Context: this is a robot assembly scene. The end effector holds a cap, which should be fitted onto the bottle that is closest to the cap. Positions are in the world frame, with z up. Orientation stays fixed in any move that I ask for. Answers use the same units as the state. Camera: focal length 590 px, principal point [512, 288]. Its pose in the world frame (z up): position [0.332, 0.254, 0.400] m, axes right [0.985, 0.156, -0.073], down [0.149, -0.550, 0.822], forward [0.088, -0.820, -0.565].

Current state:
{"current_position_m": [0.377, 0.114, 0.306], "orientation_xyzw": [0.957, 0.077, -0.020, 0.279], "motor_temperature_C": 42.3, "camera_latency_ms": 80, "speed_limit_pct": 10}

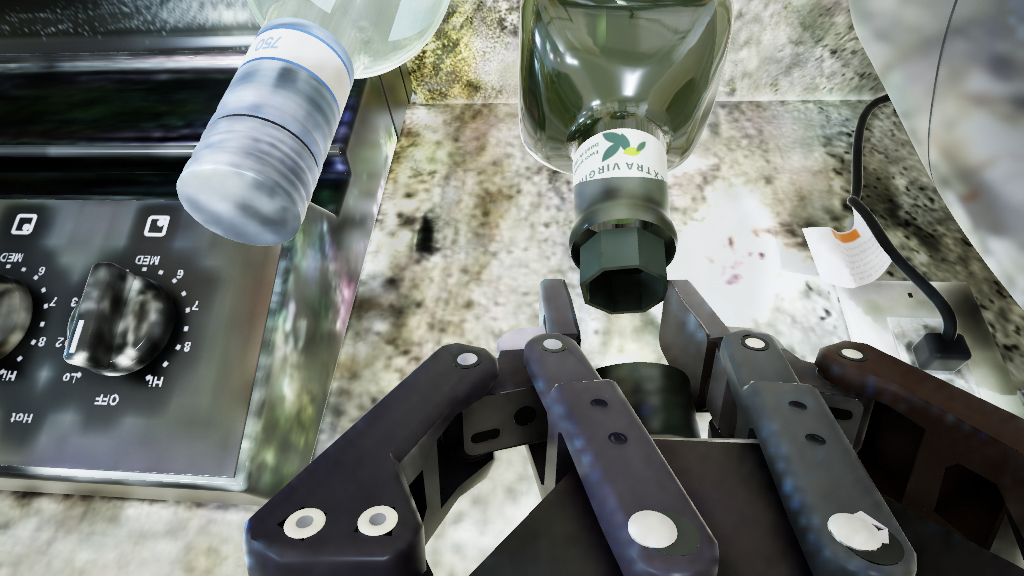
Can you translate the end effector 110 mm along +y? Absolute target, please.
[0.377, 0.224, 0.306]
